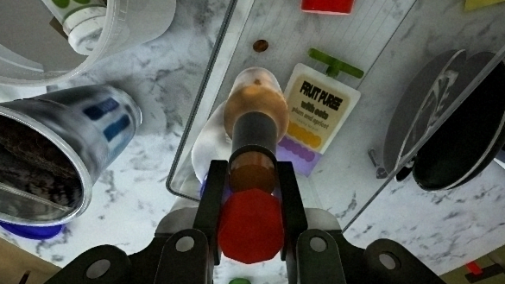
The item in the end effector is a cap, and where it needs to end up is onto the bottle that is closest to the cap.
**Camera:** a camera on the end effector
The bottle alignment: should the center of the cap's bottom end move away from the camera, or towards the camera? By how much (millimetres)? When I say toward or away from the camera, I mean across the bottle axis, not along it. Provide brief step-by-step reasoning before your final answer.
Leading end at (252, 213), bottle at (252, 183)
Gap along the axis ≈ 12.9 mm
Pushed straight on, it lands at (252, 192)
Its miss has a component of 8.7 px away from the camera
Scale that way ≈ 1.81 px/mm
Offset = 8.7 / 1.81 = 4.8 mm
Answer: 4.8 mm towards
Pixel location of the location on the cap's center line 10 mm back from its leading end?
(252, 233)
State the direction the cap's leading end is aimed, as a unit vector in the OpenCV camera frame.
[-0.07, -0.43, 0.90]
